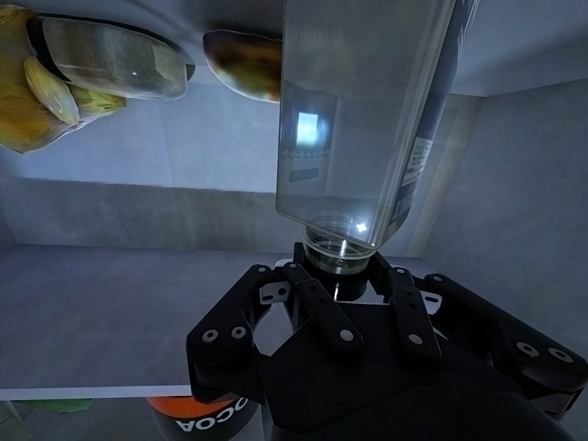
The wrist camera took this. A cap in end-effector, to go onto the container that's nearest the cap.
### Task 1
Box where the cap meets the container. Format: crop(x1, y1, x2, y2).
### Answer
crop(270, 190, 400, 320)
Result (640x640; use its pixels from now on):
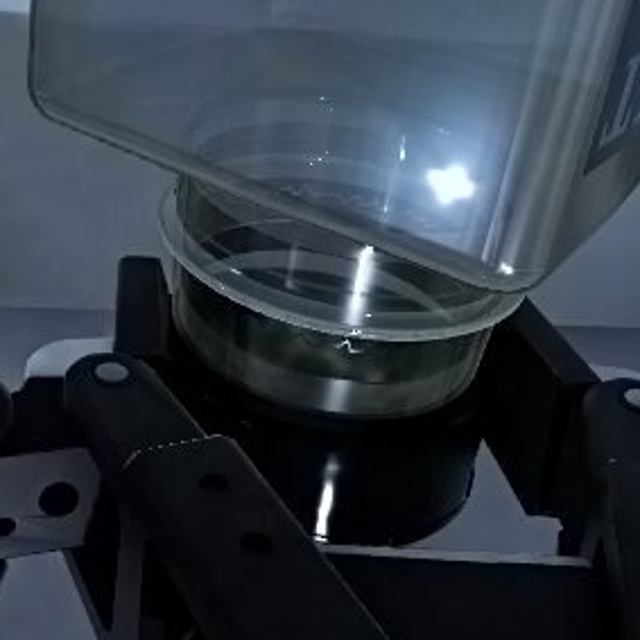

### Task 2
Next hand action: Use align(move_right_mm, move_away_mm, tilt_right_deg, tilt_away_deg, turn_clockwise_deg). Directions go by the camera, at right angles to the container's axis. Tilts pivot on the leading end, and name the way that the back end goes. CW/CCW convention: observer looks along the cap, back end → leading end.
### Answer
align(-0.2, 0.0, -1, 5, 0)
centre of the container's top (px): (320, 320)
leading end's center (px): (318, 339)
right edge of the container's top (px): (479, 356)
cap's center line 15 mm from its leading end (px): (305, 418)
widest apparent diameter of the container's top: 313 px
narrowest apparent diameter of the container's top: 162 px
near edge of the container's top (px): (303, 412)
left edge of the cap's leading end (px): (156, 305)
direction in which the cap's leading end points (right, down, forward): [0.08, -0.95, -0.31]
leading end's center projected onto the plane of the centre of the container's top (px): (322, 321)
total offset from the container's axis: 0.2 mm
